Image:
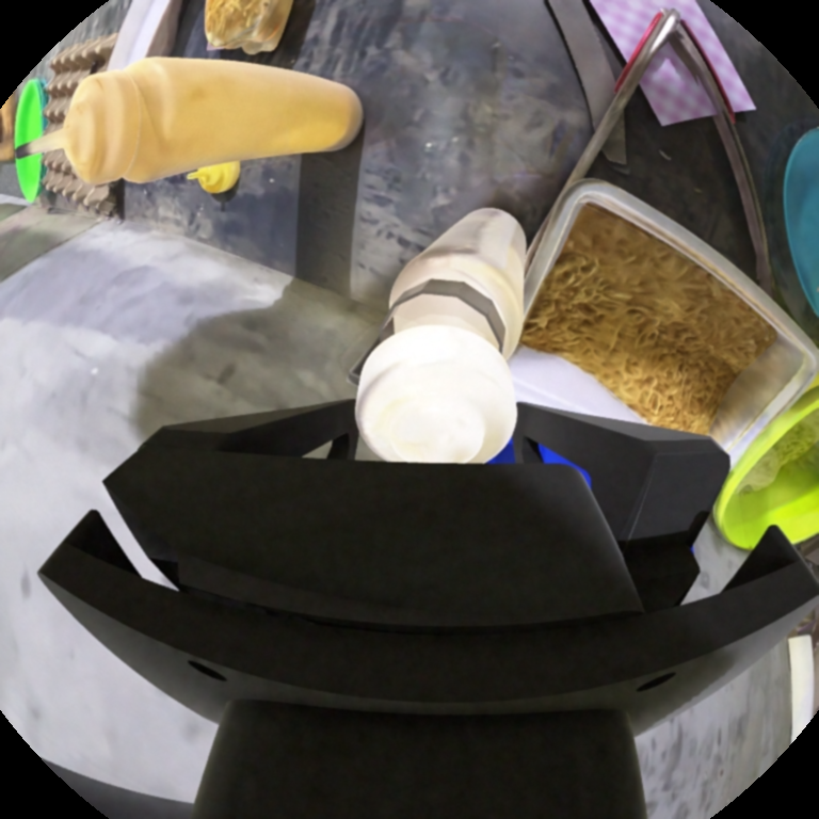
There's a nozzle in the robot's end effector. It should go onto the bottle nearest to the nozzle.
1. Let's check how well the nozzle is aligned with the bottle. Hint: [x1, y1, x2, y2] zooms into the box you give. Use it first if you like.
[260, 210, 560, 510]
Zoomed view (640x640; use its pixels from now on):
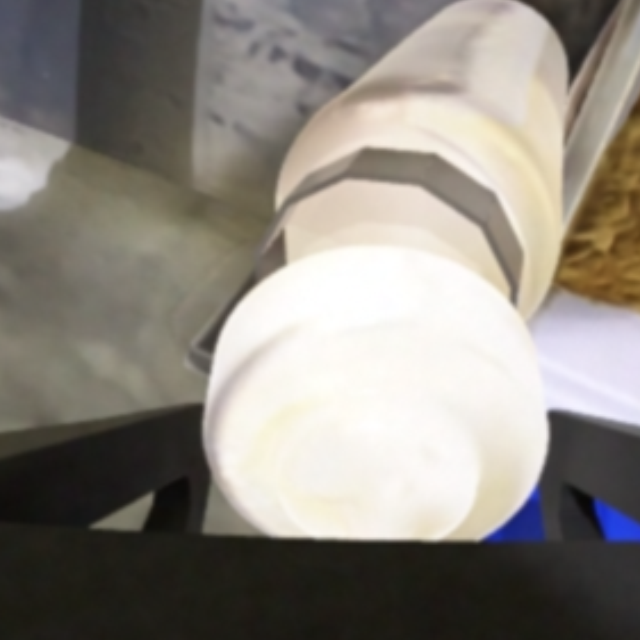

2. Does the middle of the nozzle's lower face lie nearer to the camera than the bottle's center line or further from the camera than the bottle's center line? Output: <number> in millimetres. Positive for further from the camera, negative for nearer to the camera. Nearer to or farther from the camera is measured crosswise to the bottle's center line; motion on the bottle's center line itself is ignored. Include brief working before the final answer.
Leading end at (377, 386), bottle at (381, 300)
Gap along the axis ≈ 19.2 mm
Pushed straight on, it lands at (402, 325)
Its miss has a component of 14.5 px further from the camera
Scale that way ≈ 4.51 px/mm
Offset = 14.5 / 4.51 = 3.2 mm
Final answer: 3.2
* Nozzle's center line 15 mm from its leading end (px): (376, 455)
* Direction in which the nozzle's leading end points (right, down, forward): [0.05, -0.73, 0.68]
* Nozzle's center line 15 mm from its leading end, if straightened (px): (352, 445)
